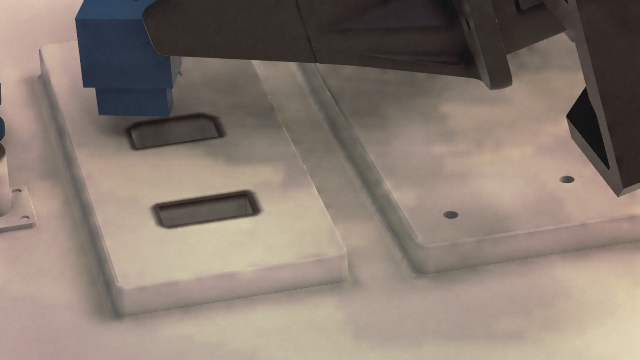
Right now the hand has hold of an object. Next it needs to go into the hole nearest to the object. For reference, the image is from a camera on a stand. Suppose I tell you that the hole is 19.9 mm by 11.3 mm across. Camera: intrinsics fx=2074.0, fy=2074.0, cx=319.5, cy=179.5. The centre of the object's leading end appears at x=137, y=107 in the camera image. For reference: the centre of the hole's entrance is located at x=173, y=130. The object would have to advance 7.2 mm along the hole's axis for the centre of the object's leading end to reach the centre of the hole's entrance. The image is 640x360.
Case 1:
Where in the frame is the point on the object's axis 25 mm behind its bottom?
x=126, y=10
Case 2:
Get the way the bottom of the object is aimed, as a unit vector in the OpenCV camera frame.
[0.05, 0.86, 0.51]
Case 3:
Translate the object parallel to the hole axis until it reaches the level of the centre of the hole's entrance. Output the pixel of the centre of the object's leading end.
x=139, y=135
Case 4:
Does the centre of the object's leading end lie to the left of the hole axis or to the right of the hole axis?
Left
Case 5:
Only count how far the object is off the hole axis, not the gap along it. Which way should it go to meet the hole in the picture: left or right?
Right
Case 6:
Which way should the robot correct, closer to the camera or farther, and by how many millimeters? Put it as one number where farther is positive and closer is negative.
+1 mm
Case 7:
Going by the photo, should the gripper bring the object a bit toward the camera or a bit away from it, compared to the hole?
A bit away from the camera, 1 mm.
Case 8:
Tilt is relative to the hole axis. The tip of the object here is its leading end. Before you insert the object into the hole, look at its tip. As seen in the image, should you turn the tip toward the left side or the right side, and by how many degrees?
The left side, 2 degrees
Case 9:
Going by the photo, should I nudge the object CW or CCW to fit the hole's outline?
Nudge it 21° CCW.
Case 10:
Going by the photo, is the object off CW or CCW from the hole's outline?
It's off 21° CW.
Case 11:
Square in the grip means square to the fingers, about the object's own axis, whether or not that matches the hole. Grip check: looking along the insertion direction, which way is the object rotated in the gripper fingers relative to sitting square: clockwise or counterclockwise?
Clockwise
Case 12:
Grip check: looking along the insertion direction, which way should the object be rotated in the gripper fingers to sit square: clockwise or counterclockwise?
Counterclockwise
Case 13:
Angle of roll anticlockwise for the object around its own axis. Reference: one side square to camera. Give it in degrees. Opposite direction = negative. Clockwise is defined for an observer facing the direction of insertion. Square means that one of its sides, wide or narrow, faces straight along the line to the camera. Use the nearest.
-14
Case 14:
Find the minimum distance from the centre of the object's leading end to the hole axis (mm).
8 mm
